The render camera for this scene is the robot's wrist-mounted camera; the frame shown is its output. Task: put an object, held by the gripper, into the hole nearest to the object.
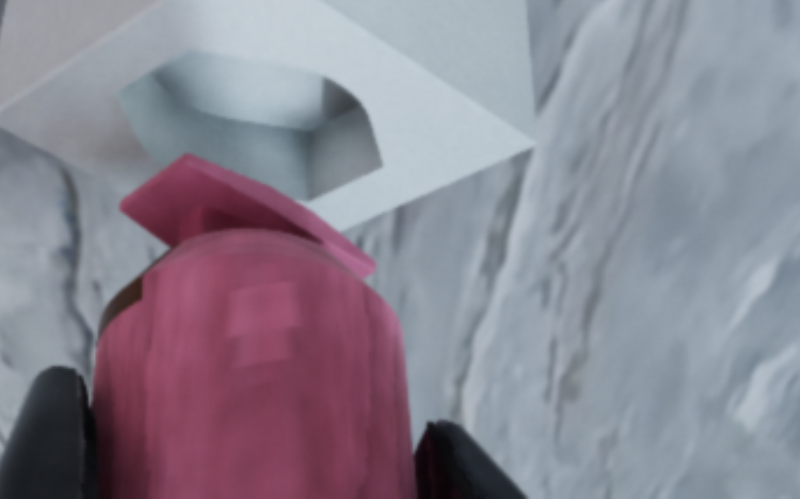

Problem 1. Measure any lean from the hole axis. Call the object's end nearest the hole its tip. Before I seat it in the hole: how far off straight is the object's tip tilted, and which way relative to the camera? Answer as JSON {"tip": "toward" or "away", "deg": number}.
{"tip": "away", "deg": 7}
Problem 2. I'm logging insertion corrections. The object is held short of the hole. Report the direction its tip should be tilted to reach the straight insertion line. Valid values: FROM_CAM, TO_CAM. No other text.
TO_CAM
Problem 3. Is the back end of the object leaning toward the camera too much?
Yes
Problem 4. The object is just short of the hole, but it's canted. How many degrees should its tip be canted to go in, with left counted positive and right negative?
-3°
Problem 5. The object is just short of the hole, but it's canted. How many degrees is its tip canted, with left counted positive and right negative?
+3°
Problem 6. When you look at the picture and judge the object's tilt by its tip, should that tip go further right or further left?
The tip should go further right.
